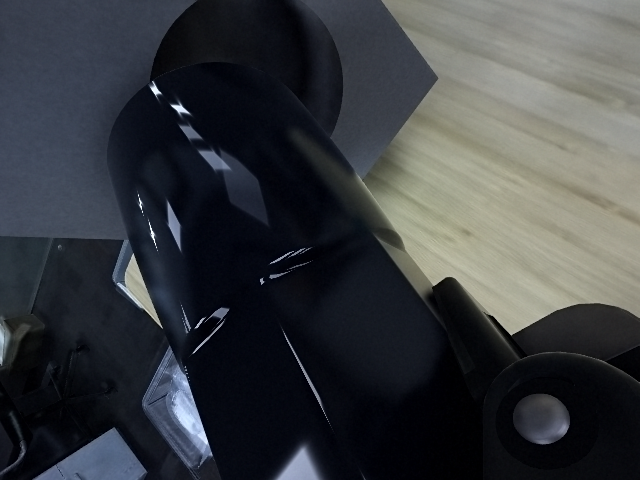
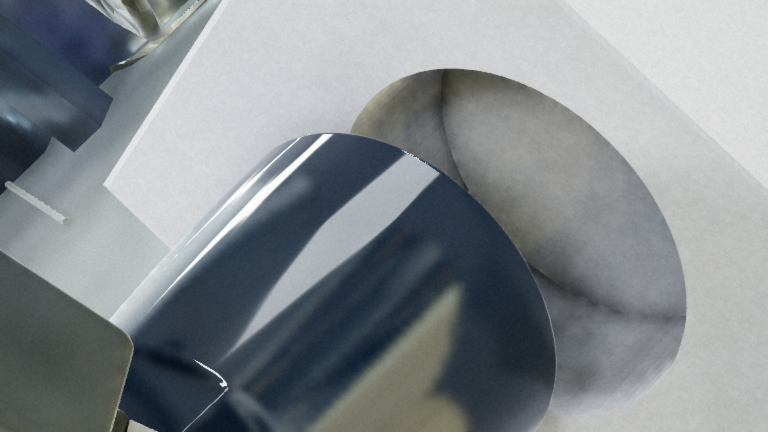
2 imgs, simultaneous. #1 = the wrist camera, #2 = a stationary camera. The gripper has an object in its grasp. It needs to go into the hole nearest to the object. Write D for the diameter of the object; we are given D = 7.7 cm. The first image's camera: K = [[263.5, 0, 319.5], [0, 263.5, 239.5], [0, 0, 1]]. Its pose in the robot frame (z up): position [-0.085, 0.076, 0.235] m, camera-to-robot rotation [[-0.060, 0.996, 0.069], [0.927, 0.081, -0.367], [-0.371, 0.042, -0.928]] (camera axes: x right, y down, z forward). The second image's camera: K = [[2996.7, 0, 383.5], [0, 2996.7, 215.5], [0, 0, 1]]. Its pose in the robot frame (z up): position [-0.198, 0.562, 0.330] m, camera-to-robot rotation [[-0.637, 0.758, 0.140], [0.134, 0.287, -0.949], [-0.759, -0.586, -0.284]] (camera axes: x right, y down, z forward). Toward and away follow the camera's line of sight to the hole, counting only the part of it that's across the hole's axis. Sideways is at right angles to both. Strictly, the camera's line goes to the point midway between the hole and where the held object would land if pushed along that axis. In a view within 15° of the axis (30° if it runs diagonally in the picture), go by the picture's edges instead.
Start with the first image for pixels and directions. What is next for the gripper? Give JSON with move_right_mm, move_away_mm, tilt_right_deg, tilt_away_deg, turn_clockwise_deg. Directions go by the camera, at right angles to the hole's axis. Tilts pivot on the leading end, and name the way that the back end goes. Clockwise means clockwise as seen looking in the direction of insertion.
{"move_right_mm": 23.7, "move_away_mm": -4.2, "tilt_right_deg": 0, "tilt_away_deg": 1, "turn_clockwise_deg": 0}
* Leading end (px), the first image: [229, 171]
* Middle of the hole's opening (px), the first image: [262, 116]
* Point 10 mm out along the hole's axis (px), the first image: [271, 128]
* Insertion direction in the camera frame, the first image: [-0.50, -0.71, 0.50]
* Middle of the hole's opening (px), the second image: [508, 246]
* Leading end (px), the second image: [392, 299]
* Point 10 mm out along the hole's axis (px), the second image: [481, 272]
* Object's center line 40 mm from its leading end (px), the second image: [276, 408]
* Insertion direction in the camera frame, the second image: [0.55, -0.50, 0.67]
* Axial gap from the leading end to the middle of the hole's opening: 11.8 mm
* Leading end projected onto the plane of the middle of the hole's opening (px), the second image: [424, 269]
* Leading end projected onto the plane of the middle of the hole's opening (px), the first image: [220, 155]
